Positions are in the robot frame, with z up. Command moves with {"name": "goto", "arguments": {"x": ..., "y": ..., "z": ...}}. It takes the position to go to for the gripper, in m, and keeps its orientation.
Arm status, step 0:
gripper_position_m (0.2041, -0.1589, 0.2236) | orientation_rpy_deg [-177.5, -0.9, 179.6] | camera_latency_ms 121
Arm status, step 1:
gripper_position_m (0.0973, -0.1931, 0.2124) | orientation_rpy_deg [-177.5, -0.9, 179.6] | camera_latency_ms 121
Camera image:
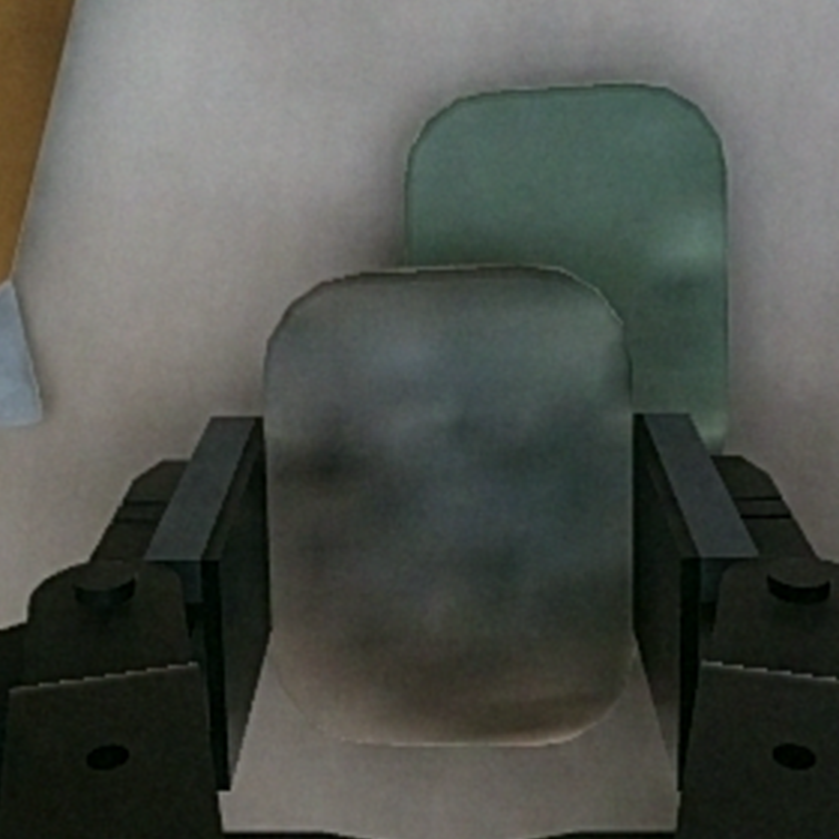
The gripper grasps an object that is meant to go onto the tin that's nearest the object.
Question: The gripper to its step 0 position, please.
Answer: {"name": "goto", "arguments": {"x": 0.2041, "y": -0.1589, "z": 0.2236}}
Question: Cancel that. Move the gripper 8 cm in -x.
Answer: {"name": "goto", "arguments": {"x": 0.0173, "y": -0.1931, "z": 0.2124}}
